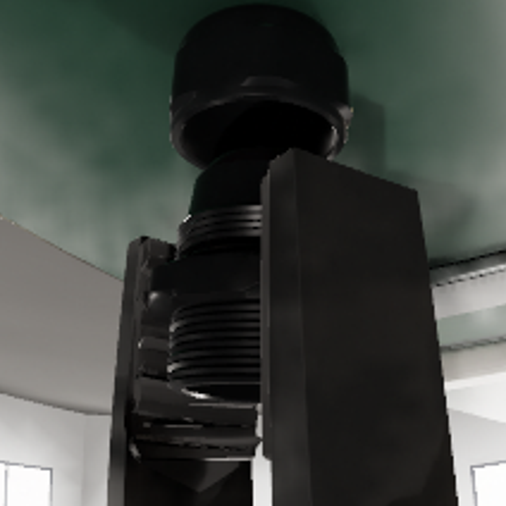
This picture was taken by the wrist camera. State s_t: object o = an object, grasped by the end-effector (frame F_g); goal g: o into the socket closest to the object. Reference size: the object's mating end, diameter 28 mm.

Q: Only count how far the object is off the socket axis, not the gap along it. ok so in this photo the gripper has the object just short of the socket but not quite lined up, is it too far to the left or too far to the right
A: too far to the right
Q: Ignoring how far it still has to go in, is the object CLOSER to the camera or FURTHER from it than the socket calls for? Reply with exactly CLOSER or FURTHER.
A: CLOSER
